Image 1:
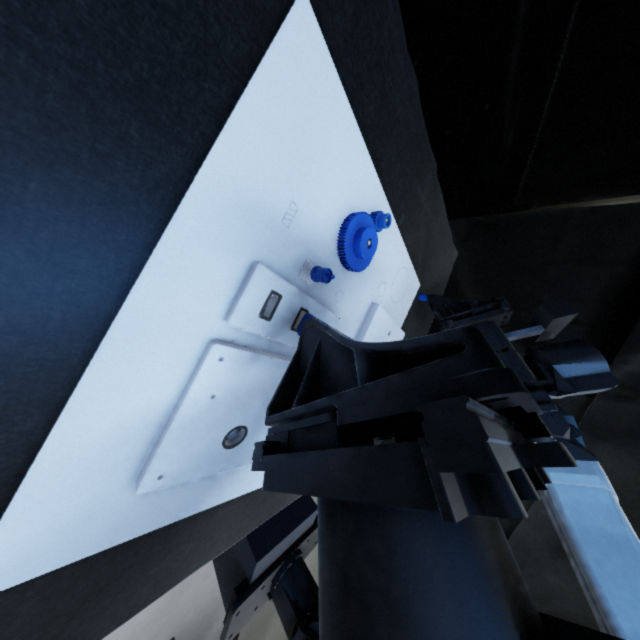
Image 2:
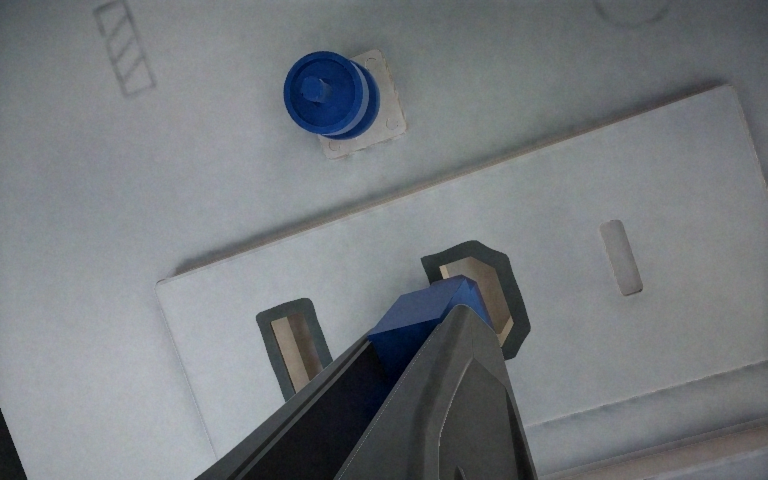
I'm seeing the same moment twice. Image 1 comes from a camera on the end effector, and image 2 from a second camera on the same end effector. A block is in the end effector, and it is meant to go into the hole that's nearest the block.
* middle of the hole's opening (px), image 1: (301, 320)
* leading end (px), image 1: (304, 322)
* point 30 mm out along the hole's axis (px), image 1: (322, 330)
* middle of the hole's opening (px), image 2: (479, 305)
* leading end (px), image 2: (468, 318)
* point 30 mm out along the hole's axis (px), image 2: (475, 344)
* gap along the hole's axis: 7.3 mm
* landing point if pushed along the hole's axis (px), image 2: (469, 310)
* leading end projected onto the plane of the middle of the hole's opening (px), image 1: (299, 320)
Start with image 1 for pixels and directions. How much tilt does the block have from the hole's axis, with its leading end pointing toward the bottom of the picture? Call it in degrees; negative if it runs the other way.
-7
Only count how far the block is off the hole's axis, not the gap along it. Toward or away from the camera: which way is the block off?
Toward the camera
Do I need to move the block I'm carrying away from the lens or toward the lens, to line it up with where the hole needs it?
I need to move it away from the lens.
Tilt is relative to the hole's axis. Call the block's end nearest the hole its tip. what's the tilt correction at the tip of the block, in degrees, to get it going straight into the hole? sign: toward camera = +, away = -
+15°
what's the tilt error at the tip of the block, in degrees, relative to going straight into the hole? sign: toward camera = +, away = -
-15°
